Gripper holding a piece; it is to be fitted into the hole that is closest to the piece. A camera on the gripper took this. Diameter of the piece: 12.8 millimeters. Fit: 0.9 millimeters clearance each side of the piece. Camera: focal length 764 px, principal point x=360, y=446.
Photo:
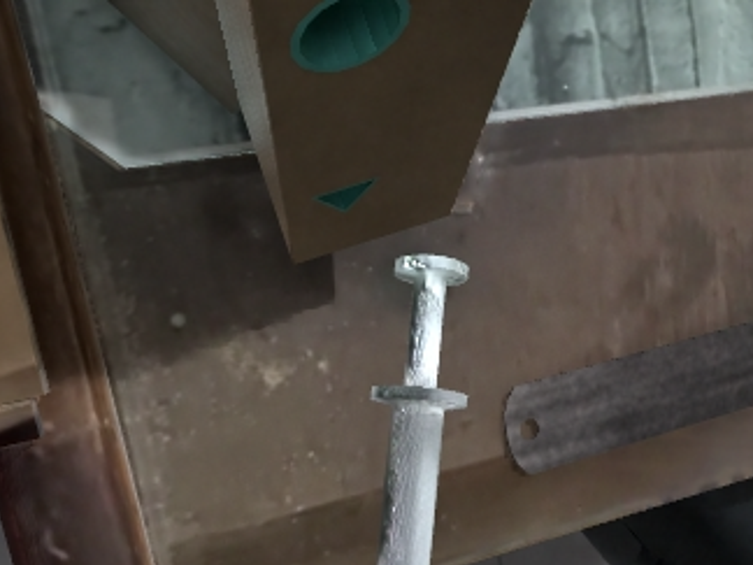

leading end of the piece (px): x=431, y=265
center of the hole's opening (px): x=350, y=31
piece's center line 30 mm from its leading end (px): x=409, y=486
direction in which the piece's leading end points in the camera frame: [0.10, -0.99, 0.03]
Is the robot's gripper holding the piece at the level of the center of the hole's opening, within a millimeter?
no
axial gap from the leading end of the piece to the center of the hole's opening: 34.8 mm
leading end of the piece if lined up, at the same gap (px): x=431, y=265
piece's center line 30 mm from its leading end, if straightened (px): x=504, y=476
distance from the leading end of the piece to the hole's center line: 0.1 mm
